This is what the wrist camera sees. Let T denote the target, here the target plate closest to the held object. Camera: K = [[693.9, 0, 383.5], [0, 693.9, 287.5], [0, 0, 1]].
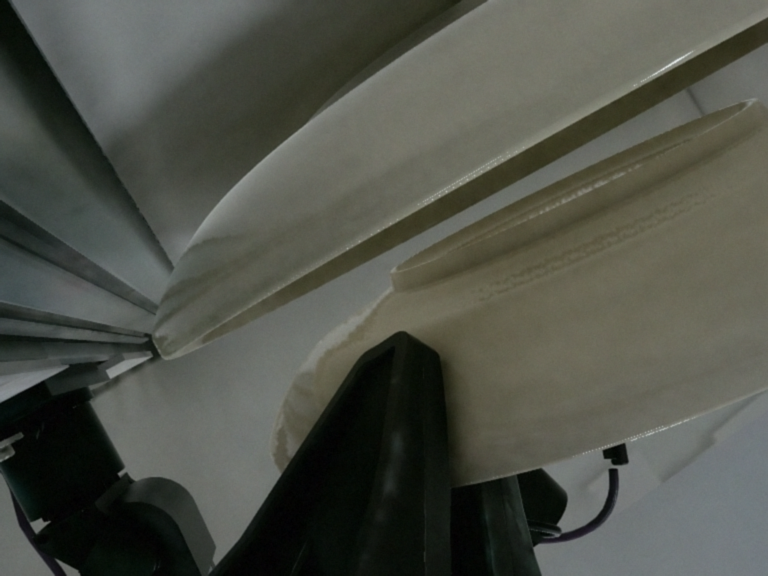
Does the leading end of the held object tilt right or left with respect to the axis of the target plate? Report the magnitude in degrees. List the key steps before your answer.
Leading end at (558, 190)
30 mm back along its center line: (604, 288)
If it were straight, that would be at (609, 286)
The difference has a component of 5.3 px left
At about 3.77 px/mm, that's 5.3 / 3.77 = 1.4 mm
Its tail end leans asin(1.4 / 30) = 3° that way, so its leading end points right
Answer: 3° right

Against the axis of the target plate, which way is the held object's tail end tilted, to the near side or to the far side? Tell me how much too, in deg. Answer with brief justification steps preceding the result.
If it were straight, the held object would be seen about 91° from end-on
It's seen about 93° from end-on
Its tail end leans 93 - 91 = 2° to the far side, so its leading end points to the near side
Answer: 2° to the far side
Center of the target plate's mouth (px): (532, 166)
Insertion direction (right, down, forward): [-0.47, -0.88, -0.03]
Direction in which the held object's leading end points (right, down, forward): [-0.44, -0.89, -0.07]
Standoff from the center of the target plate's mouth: 8.7 mm
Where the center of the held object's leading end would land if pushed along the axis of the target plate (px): (543, 161)
